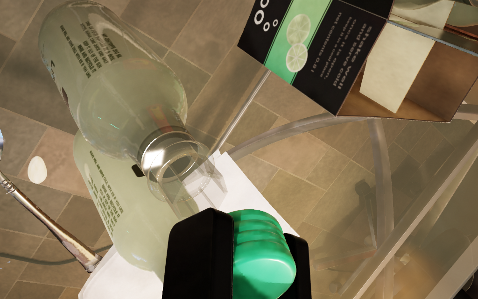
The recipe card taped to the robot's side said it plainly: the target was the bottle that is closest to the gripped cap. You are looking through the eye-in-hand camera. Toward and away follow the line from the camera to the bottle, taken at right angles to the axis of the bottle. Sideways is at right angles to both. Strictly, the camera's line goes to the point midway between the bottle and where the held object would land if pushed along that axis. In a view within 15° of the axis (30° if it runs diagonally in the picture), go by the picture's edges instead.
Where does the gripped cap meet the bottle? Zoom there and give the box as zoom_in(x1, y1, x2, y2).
zoom_in(100, 70, 320, 290)
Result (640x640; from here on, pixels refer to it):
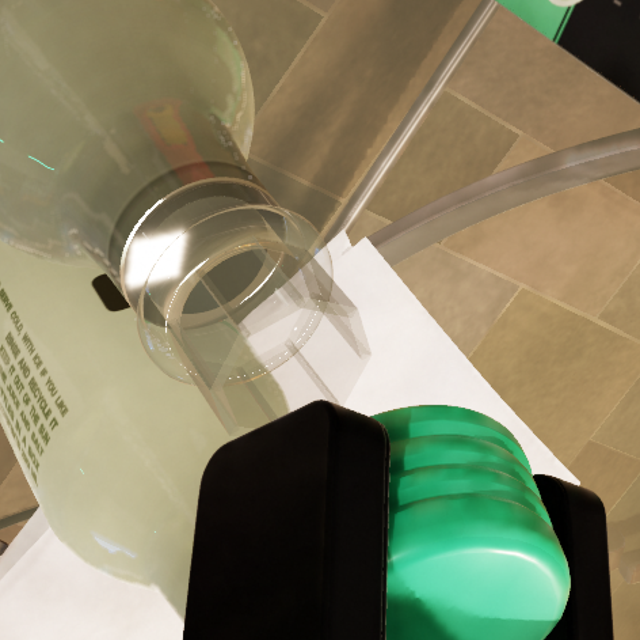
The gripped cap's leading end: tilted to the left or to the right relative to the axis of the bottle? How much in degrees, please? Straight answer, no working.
Right, 16°
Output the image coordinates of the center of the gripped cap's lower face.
[402, 488]
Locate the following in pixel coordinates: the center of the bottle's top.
[293, 372]
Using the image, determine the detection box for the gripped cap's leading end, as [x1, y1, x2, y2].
[277, 398, 523, 569]
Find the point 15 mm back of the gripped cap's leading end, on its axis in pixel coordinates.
[439, 610]
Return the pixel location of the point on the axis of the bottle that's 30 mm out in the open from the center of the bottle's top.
[426, 547]
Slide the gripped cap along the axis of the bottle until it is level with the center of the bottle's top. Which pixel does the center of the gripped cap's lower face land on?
[303, 361]
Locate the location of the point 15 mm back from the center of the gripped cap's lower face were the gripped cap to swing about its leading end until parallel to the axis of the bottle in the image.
[480, 590]
